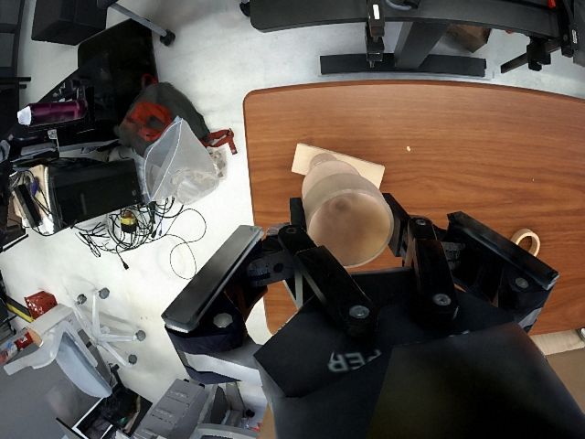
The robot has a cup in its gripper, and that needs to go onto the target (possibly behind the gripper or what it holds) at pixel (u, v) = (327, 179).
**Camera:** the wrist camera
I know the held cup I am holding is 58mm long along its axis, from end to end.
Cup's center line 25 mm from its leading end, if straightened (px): (327, 196)
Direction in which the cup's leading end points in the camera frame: [-0.03, -0.47, 0.88]
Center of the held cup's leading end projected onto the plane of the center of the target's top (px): (337, 180)
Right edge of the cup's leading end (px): (362, 187)
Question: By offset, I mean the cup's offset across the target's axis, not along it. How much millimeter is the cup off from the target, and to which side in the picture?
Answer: 7.6 mm to the right
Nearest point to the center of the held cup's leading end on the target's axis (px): (321, 187)
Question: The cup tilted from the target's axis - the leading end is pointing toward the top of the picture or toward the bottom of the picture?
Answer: Up
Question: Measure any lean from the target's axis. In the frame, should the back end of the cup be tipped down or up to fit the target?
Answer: up
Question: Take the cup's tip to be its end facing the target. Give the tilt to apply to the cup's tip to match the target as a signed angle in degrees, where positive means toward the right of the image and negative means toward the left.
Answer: +15.6°
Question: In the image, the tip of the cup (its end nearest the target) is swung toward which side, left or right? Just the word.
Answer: left
